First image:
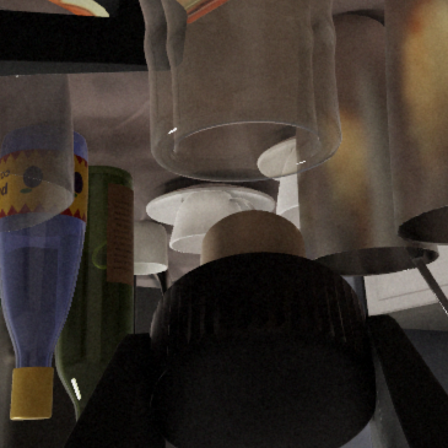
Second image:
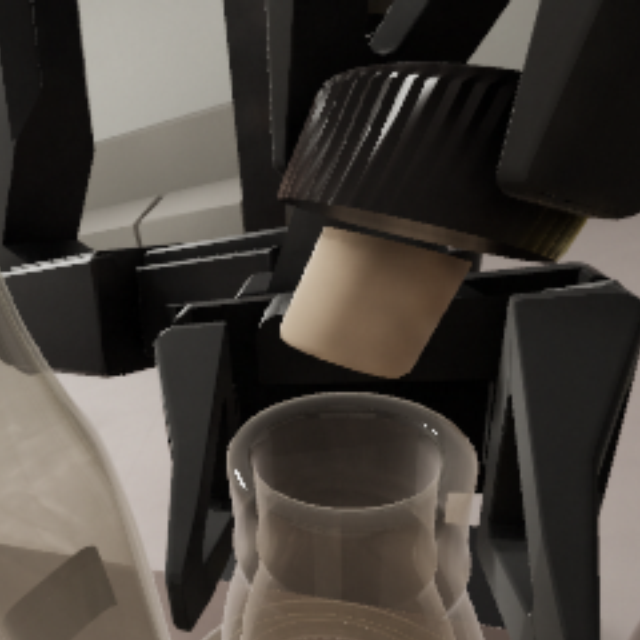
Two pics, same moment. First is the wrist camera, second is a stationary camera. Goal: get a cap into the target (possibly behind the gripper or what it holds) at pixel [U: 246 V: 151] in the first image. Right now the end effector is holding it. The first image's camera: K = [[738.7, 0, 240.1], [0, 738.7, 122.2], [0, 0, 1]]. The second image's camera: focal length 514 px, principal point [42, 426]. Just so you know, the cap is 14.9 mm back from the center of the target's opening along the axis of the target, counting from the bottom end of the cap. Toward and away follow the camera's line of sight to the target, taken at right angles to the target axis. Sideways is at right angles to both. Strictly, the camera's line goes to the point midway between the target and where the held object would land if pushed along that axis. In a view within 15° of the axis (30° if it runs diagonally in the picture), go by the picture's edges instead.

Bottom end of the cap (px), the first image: [252, 244]
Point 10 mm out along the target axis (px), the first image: [250, 213]
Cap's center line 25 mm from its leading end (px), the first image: [262, 391]
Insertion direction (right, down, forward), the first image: [-0.06, -0.92, 0.39]
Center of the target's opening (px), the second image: [338, 449]
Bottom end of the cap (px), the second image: [338, 355]
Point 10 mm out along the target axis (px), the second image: [338, 389]
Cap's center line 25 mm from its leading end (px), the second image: [451, 131]
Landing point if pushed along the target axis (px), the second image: [339, 448]
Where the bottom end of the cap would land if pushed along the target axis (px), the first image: [246, 151]

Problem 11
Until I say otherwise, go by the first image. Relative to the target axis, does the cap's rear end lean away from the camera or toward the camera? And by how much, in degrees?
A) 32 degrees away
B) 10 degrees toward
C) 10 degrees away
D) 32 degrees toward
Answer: D

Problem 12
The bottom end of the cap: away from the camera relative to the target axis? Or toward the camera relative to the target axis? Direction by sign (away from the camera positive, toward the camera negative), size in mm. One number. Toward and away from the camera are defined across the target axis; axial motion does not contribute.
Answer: -0.1

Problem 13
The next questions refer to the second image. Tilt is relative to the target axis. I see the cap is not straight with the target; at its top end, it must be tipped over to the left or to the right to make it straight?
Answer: It must be tipped to the left.

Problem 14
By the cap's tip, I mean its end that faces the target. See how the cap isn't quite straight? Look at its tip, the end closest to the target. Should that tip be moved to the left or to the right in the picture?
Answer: Right
